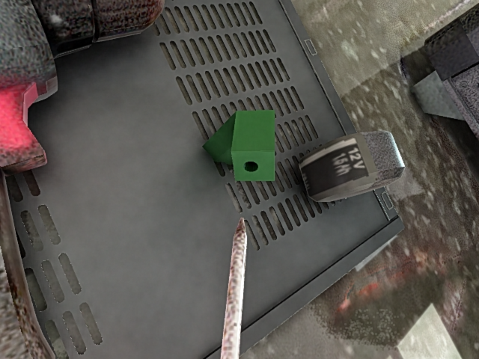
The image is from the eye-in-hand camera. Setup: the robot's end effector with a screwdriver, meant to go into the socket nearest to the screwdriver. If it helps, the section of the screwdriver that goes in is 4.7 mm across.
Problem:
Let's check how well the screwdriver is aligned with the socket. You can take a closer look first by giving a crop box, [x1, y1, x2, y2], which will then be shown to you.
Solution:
[170, 130, 350, 310]
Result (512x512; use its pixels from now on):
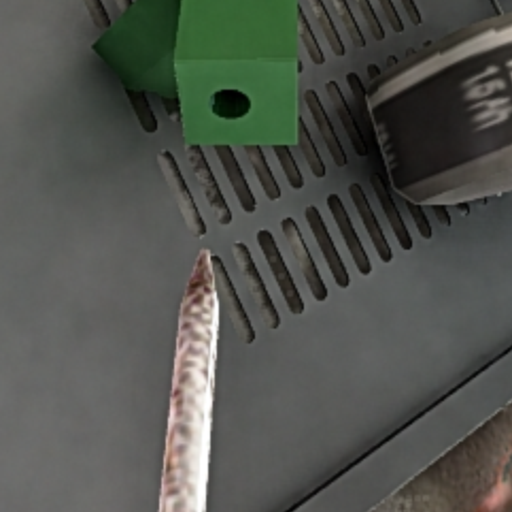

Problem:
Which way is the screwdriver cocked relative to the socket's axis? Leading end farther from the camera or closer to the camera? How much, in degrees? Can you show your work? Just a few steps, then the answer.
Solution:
If it were straight, the screwdriver would be seen about 56° from end-on
It's seen about 49° from end-on
Its rear end leans 56 - 49 = 7° closer to the camera, so its leading end points farther from the camera
Answer: 7° farther

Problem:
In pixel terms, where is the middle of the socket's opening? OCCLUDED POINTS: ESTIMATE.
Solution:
[229, 104]

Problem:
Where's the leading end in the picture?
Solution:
[204, 251]

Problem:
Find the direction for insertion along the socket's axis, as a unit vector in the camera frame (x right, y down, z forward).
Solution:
[0.07, -0.75, 0.66]

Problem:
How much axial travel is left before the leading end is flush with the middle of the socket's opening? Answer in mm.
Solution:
26.7 mm

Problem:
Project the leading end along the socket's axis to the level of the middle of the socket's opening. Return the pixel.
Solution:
[216, 105]

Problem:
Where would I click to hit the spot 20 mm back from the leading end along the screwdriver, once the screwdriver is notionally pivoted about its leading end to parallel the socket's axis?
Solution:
[193, 392]
